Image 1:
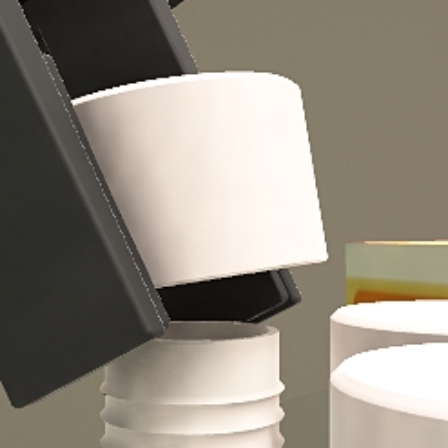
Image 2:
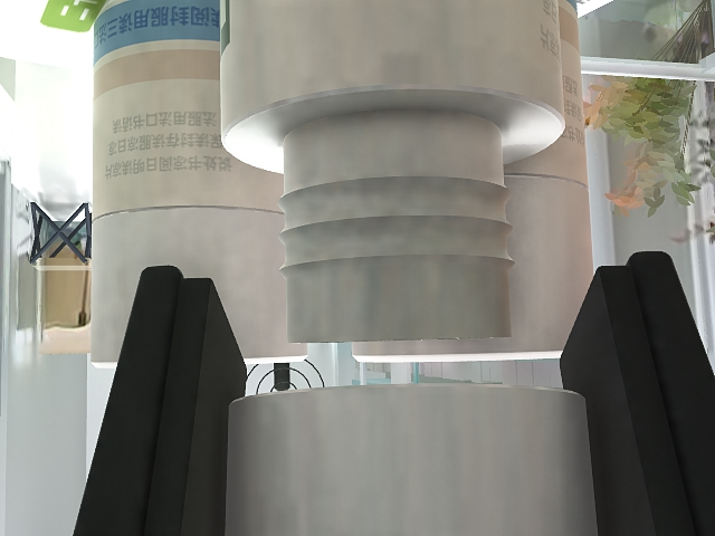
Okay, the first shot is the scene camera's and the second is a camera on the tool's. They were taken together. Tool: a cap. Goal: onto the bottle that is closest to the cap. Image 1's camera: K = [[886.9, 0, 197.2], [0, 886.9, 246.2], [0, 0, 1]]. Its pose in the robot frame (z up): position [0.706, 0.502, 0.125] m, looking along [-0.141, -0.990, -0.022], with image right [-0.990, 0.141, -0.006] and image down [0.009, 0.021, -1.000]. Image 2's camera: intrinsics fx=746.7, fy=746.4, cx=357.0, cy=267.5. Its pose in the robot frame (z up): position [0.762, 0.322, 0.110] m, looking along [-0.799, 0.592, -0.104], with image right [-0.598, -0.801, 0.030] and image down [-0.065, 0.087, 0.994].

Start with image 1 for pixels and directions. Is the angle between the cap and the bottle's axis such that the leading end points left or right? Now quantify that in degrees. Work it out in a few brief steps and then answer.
Leading end at (193, 281)
20 mm back along its center line: (173, 150)
If it were straight, that would be at (193, 148)
The difference has a component of 19.9 px left
At about 6.66 px/mm, that's 19.9 / 6.66 = 3.0 mm
Its back end leans asin(3.0 / 20) = 9° that way, so its leading end points right
So: right, 9°

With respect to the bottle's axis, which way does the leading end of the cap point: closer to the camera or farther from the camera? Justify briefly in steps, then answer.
If it were straight, the cap would be seen about 86° from end-on
It's seen about 90° from end-on
Its back end leans 90 - 86 = 4° farther from the camera, so its leading end points closer to the camera
So: closer
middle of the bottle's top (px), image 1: (191, 330)
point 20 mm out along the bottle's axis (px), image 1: (190, 196)
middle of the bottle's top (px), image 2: (398, 340)
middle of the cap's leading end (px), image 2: (404, 402)
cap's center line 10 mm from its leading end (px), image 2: (407, 492)
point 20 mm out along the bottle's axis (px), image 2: (404, 516)
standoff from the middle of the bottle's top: 7.2 mm
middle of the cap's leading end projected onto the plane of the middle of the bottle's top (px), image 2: (402, 340)
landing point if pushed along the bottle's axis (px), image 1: (194, 329)
